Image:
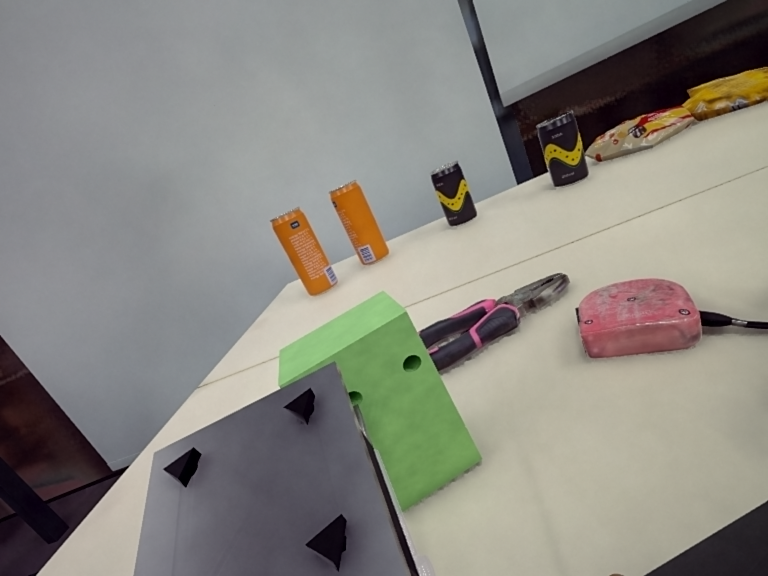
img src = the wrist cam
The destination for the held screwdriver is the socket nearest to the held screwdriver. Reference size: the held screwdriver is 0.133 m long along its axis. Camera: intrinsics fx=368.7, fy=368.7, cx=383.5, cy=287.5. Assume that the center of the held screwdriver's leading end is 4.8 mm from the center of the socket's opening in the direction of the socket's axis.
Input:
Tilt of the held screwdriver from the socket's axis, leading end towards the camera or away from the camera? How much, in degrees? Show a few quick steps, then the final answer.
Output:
If it were straight, the held screwdriver would be seen about 31° from end-on
It's seen about 53° from end-on
Its rear end leans 53 - 31 = 22° away from the camera, so its leading end points towards the camera
Final answer: 22° towards
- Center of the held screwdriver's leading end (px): (354, 405)
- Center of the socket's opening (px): (352, 400)
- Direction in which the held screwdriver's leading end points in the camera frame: [-0.34, -0.53, 0.78]
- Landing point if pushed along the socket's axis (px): (352, 400)
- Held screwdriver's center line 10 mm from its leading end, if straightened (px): (358, 418)
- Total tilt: 22°
